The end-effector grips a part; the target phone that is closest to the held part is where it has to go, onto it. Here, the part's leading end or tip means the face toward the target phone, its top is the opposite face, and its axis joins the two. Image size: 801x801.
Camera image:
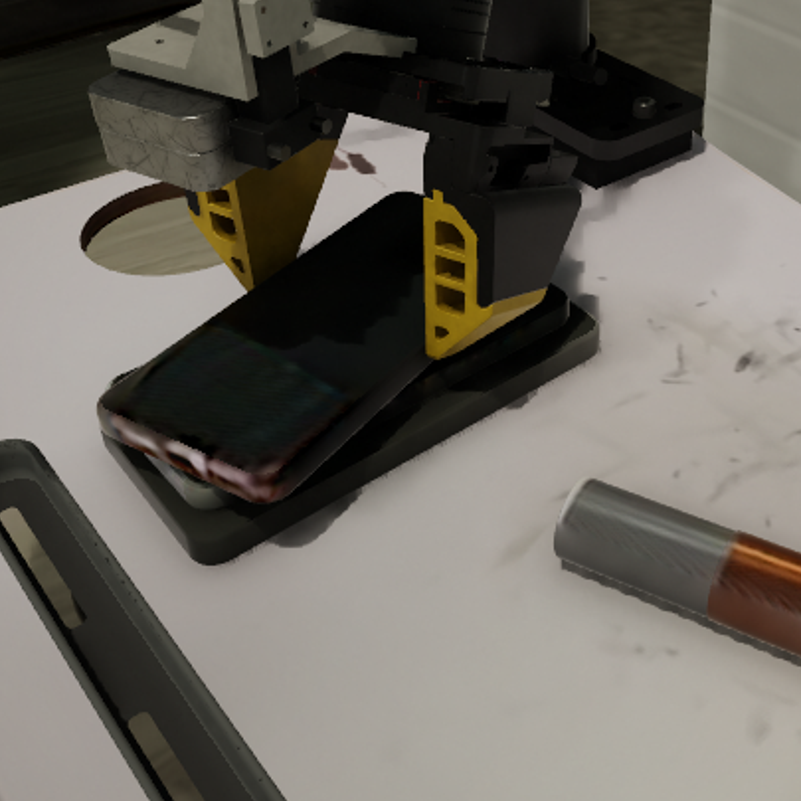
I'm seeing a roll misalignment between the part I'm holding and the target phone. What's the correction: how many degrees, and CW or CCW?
19° CW
